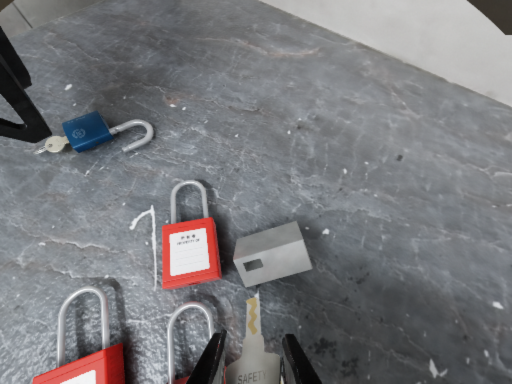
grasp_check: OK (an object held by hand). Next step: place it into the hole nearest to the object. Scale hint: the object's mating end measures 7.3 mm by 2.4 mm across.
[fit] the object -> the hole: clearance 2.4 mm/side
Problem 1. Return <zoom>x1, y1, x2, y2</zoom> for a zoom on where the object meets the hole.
<zoom>190, 244, 330, 384</zoom>
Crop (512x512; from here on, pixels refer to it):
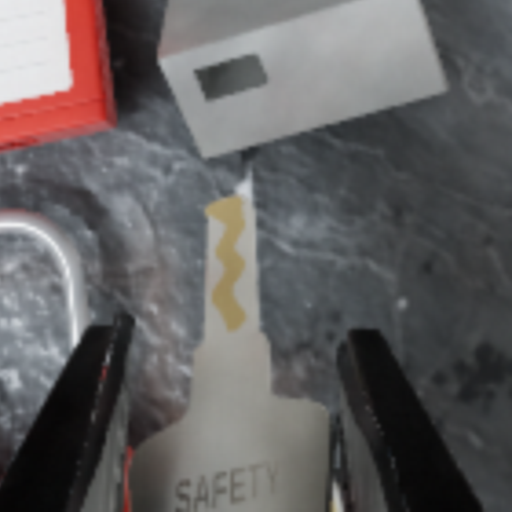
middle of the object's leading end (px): (229, 201)
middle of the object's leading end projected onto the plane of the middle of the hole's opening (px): (233, 111)

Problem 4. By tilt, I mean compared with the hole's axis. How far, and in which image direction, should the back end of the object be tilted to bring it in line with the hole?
2° to the left

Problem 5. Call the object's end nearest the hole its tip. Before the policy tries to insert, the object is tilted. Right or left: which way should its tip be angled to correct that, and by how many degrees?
Right, 2 degrees

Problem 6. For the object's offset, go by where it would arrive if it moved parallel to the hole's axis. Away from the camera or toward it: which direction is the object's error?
Away from the camera.
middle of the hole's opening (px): (231, 77)
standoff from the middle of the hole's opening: 20.3 mm
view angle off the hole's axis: 37 degrees
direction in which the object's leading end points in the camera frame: [-0.01, -0.32, 0.95]
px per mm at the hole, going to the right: 5.6
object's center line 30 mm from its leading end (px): (229, 406)
